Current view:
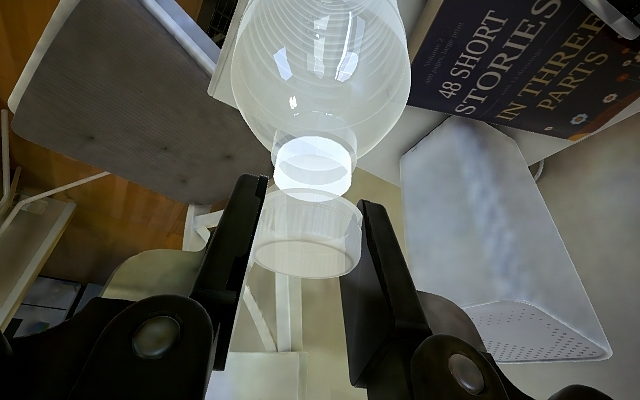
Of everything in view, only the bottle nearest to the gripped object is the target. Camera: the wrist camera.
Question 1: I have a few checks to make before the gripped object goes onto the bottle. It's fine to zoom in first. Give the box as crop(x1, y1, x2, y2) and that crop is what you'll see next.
crop(230, 100, 410, 280)
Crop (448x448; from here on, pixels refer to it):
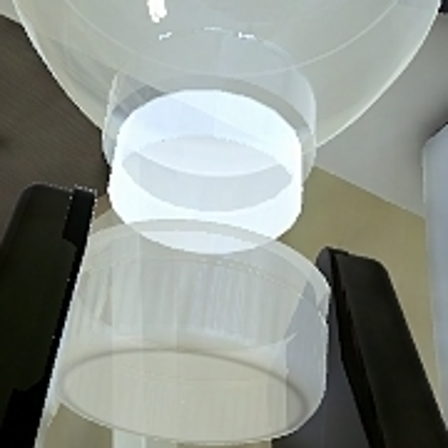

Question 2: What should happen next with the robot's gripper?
It's lined up and straight, so slide it straight on.
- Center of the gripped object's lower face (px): (195, 296)
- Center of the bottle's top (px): (204, 201)
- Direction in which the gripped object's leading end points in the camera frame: [0.08, -0.83, 0.54]
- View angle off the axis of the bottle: 53.3°
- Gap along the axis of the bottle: 12 mm
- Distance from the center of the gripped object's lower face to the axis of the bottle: 0 mm
